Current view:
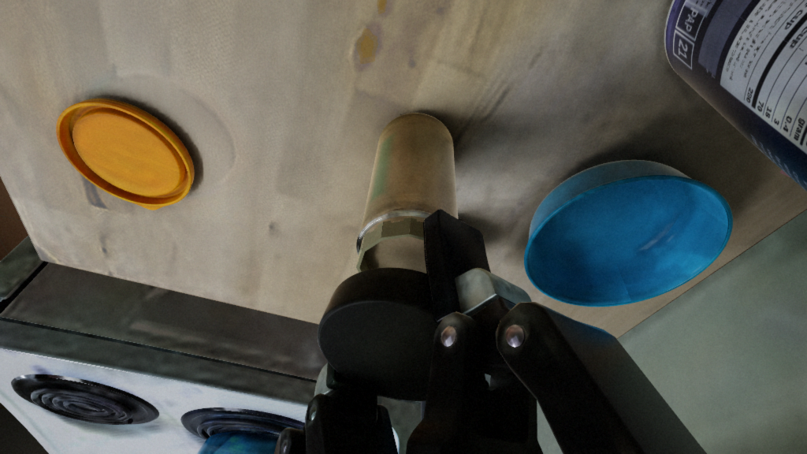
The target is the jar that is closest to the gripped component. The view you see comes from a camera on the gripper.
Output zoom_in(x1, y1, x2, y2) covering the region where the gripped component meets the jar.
zoom_in(260, 90, 580, 410)
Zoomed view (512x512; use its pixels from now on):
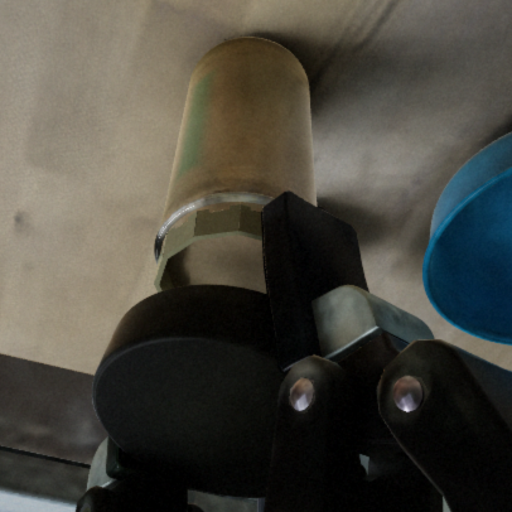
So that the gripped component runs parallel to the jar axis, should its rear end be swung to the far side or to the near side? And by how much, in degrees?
6° to the far side
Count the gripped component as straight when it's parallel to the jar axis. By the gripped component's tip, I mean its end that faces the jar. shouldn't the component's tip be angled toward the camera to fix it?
yes
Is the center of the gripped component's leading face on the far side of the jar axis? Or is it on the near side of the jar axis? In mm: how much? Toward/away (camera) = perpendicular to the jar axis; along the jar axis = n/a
18.2 mm to the near side
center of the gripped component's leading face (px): (229, 372)
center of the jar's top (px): (235, 288)
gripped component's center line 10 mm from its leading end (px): (219, 413)
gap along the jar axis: 37.5 mm
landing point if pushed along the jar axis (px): (238, 242)
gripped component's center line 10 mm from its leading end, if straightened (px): (226, 417)
